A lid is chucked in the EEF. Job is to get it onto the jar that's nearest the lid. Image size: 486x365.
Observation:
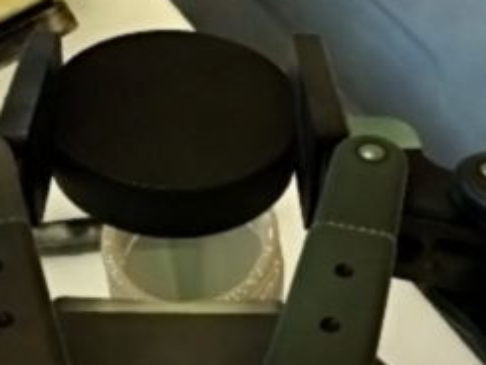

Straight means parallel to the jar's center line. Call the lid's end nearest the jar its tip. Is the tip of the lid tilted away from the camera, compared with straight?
No
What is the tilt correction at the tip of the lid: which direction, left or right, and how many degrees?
Right, 9°
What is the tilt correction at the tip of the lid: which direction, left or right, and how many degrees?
Right, 9°
